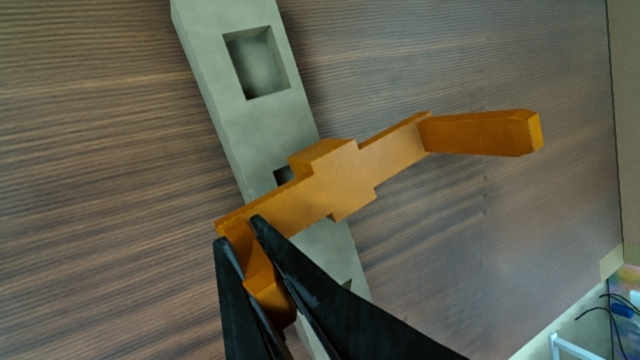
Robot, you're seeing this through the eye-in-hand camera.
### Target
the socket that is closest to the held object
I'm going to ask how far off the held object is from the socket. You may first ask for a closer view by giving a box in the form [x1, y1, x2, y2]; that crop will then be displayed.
[240, 40, 500, 300]
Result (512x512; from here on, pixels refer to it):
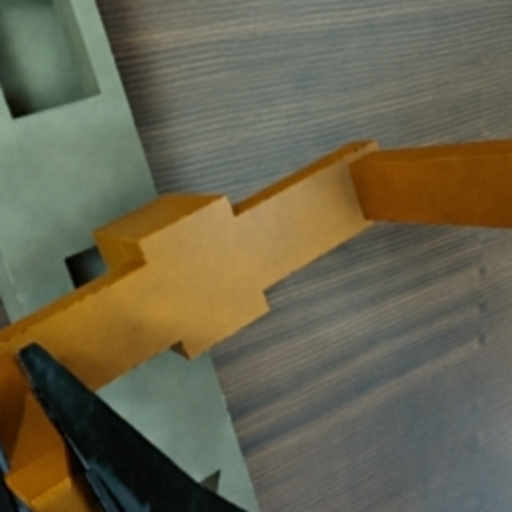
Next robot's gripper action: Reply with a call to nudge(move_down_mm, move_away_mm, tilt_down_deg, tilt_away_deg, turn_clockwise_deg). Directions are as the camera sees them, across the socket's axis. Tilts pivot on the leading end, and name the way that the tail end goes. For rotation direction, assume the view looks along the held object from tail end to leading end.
nudge(9.5, -4.6, -4, 1, 6)
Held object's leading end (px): (150, 262)
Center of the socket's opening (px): (124, 295)
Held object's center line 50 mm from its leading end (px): (261, 293)
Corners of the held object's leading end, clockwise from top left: (90, 231), (165, 193), (205, 289), (135, 329)
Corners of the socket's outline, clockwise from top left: (63, 258), (145, 225), (180, 329), (103, 366)
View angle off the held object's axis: 24 degrees
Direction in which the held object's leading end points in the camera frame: [-0.40, -0.13, 0.91]
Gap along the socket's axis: 2 mm
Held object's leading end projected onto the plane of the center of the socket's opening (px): (147, 261)
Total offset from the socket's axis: 11 mm
